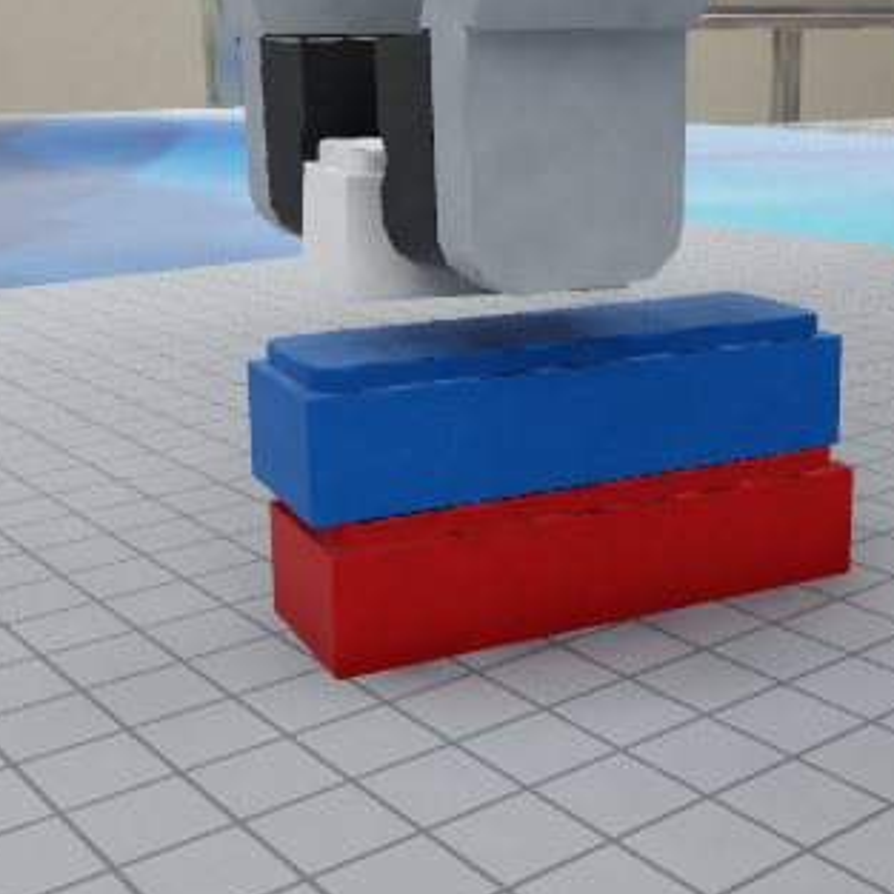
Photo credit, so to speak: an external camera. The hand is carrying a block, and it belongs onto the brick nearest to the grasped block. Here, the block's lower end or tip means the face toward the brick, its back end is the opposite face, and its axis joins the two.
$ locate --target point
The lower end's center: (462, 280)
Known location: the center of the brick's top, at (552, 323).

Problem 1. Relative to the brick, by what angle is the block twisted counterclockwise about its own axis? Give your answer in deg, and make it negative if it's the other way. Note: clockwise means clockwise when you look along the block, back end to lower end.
-6
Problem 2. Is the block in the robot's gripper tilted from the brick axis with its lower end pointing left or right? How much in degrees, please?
left, 1°
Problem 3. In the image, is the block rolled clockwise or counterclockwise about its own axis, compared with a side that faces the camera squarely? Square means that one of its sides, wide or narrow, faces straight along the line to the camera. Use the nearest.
counterclockwise
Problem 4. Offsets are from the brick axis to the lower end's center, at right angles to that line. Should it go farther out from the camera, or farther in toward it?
Farther in toward the camera, 3 mm.
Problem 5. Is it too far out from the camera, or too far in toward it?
Too far out from the camera, 3 mm.
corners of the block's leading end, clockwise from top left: (302, 273), (560, 263), (631, 288), (345, 302)
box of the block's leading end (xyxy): [302, 263, 631, 302]
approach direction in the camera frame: [0.01, 0.97, 0.23]
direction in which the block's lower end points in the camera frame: [-0.01, 0.98, 0.21]
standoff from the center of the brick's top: 3 mm
